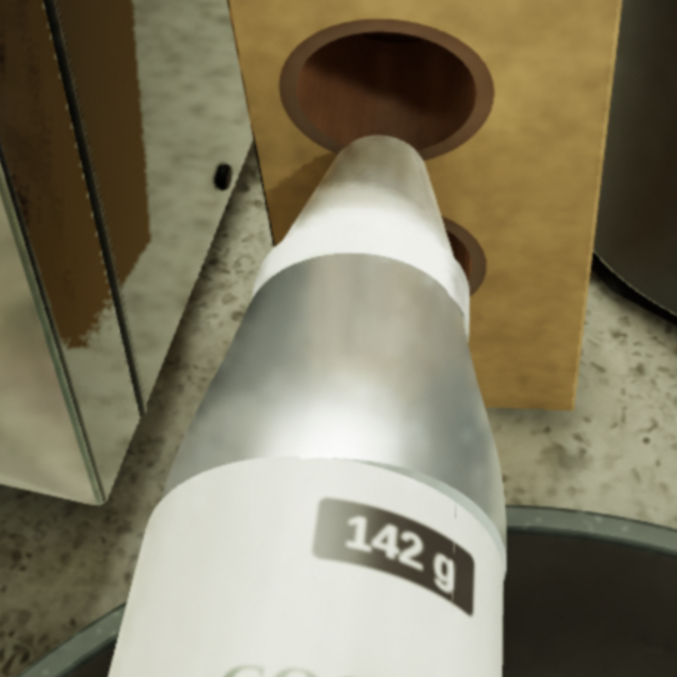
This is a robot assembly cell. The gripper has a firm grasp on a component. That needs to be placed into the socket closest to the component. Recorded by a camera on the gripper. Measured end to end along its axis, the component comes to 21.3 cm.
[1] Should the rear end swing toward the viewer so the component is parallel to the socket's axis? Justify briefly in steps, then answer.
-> Leading end at (381, 162)
50 mm back along its center line: (358, 346)
If it were straight, that would be at (358, 369)
The difference has a component of 20.8 px toward the viewer
At about 3.16 px/mm, that's 20.8 / 3.16 = 6.6 mm
Its rear end leans asin(6.6 / 50) = 8° that way, so its leading end points away from the viewer
Answer: no
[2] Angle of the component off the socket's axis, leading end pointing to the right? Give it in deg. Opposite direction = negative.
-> 1
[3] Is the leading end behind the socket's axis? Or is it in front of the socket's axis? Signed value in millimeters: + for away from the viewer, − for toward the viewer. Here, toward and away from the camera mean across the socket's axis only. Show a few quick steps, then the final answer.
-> Leading end at (381, 162), socket at (385, 94)
Gap along the axis ≈ 9.2 mm
Pushed straight in, it lands at (384, 130)
Its miss has a component of 35.7 px away from the viewer
Scale that way ≈ 3.43 px/mm
Offset = 35.7 / 3.43 = 10.4 mm
Answer: 10.4
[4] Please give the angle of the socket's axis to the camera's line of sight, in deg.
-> 44
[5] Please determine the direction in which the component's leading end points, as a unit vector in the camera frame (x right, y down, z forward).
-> [0.10, -0.66, 0.74]
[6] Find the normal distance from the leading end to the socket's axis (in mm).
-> 10.4
